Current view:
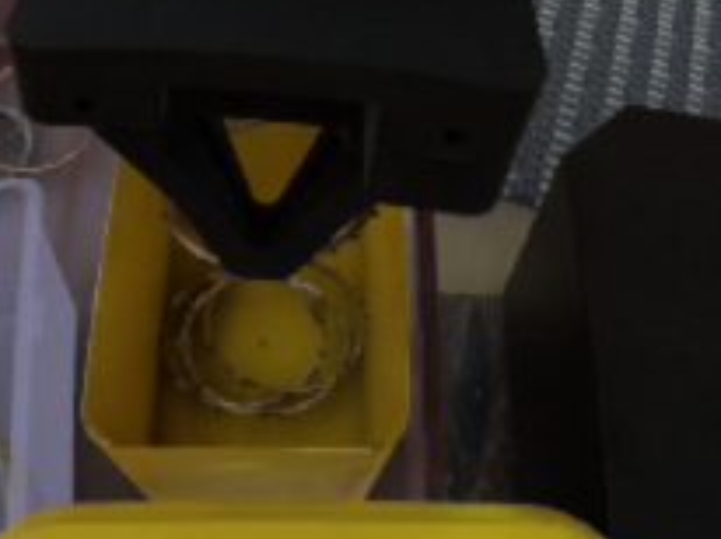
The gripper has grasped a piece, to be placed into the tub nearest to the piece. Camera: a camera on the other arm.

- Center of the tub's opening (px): [253, 239]
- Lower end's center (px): [272, 188]
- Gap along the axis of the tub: 20.6 mm
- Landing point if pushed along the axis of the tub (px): [274, 232]
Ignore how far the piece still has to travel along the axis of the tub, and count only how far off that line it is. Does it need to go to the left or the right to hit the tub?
left
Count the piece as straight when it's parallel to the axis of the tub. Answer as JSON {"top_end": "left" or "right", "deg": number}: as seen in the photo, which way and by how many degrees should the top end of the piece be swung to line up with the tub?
{"top_end": "right", "deg": 7}
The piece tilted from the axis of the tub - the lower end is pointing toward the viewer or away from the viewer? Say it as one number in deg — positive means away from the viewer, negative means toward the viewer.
-8
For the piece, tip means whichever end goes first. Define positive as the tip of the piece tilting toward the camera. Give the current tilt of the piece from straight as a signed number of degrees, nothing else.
8
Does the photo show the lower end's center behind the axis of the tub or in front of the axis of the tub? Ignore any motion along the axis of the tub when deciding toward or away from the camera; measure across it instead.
Behind
